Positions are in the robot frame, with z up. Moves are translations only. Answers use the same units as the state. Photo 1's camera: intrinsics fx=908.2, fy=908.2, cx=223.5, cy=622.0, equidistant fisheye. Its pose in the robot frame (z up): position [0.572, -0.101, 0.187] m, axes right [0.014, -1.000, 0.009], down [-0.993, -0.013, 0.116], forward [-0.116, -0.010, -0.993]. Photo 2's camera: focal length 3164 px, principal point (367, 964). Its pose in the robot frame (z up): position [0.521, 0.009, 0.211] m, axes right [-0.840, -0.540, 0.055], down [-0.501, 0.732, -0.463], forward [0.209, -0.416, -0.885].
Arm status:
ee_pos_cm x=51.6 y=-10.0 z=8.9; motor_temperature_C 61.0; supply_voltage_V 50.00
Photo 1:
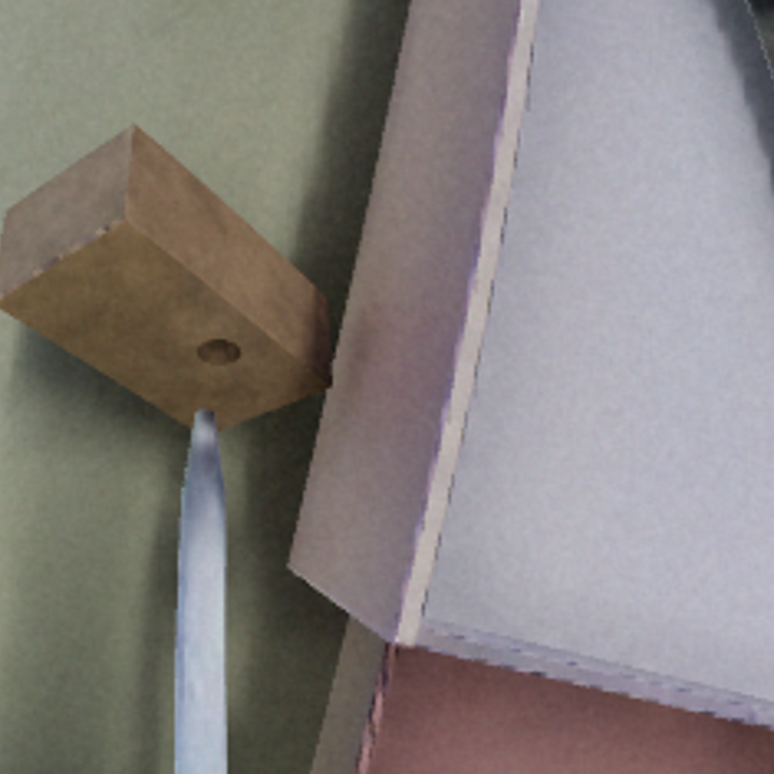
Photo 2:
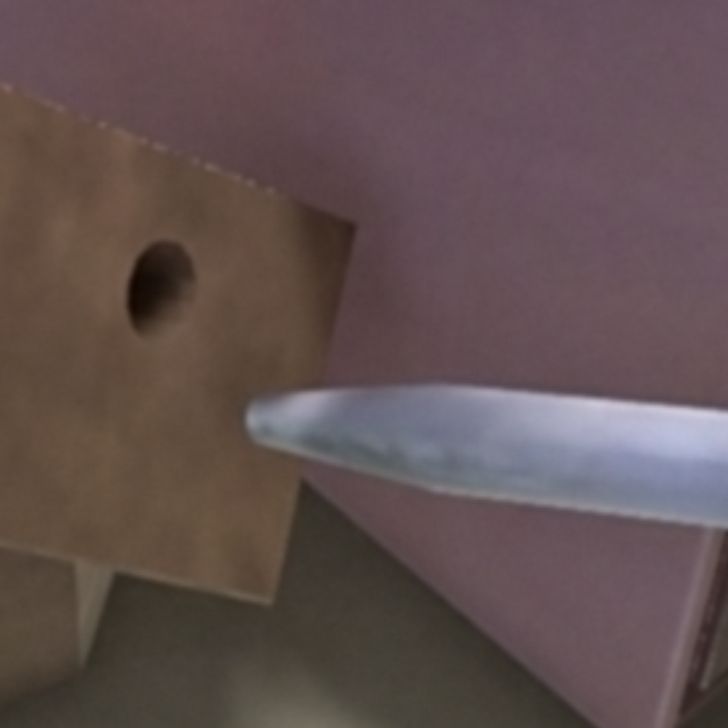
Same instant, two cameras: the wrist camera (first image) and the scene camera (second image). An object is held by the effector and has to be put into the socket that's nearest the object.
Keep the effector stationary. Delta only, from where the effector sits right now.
x=0.0 y=0.0 z=0.0
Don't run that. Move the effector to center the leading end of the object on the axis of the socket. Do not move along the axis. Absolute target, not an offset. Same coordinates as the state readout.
x=51.9 y=-10.2 z=9.6
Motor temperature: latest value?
61.0 C
